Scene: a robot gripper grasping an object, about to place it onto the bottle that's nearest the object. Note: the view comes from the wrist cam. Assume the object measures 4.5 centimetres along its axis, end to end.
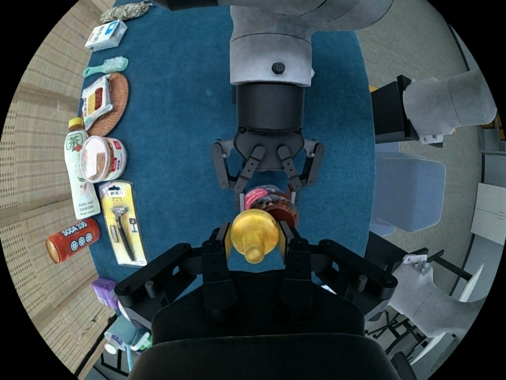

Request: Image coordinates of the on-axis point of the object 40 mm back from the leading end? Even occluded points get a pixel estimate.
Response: (254, 250)

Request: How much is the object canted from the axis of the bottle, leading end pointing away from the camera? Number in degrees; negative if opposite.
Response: 1

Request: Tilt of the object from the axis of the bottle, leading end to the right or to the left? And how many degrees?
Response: Right, 3°

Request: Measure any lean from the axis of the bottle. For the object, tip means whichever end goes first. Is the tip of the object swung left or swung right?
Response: It's swung right.

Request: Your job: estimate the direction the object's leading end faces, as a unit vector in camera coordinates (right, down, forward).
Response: [0.00, -0.14, 0.99]

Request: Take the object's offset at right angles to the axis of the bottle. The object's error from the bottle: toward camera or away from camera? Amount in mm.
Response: Toward camera, 9.0 mm.

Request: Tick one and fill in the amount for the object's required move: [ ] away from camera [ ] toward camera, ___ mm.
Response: Away from camera, 9.0 mm

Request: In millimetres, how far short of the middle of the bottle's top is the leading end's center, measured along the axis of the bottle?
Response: Unclear from this far: probably 6 to 25 mm. A closer look would help.

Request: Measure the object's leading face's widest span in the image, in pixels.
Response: 45 px

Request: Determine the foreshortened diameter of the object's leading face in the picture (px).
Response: 42 px

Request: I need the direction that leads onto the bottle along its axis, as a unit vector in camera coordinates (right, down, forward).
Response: [-0.06, -0.15, 0.99]

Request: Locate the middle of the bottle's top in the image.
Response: (277, 226)

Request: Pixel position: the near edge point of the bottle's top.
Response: (271, 209)

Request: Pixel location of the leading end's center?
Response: (254, 230)

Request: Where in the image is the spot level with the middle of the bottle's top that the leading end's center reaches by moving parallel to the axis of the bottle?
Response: (253, 225)
